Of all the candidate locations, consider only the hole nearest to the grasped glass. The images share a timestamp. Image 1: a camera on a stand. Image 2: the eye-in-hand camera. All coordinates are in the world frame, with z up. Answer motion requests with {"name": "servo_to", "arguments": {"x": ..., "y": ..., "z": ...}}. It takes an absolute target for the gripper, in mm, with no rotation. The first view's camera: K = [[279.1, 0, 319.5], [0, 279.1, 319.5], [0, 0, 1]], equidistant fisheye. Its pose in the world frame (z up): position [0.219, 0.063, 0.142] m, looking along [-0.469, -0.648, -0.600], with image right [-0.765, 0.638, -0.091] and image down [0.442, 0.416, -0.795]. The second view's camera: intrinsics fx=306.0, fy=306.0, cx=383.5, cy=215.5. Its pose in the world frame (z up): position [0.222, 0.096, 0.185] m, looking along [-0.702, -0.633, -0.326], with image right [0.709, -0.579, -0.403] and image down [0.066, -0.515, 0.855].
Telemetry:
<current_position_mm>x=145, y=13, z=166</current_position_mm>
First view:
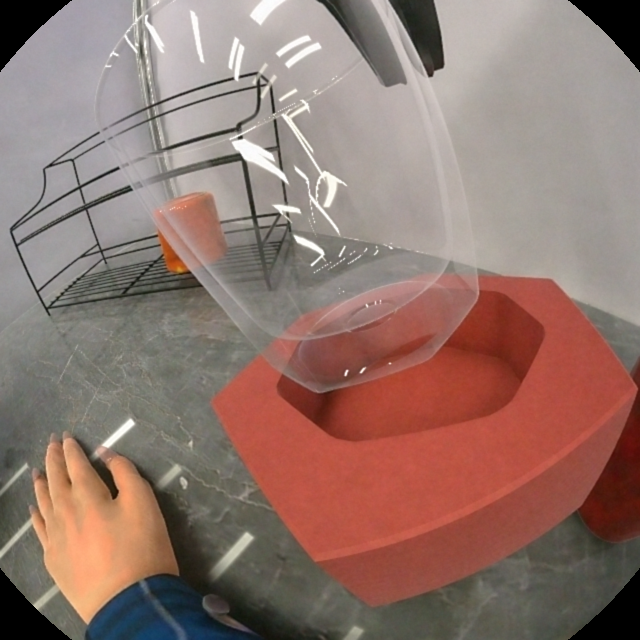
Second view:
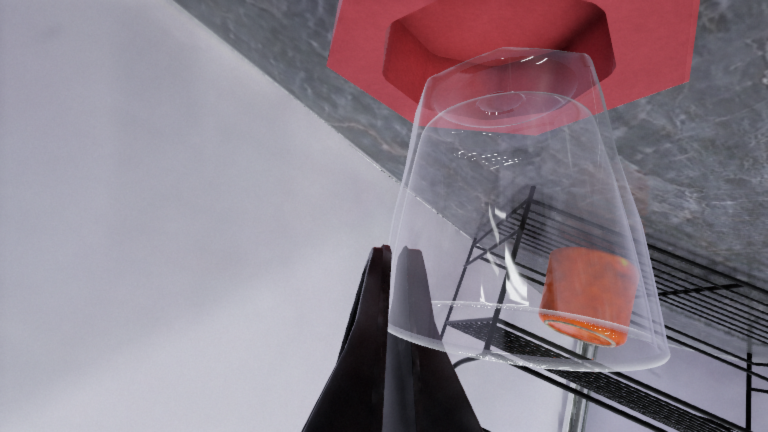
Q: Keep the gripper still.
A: {"name": "servo_to", "arguments": {"x": 145, "y": 13, "z": 166}}

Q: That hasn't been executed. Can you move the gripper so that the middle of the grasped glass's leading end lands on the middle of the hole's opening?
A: {"name": "servo_to", "arguments": {"x": 143, "y": 24, "z": 165}}
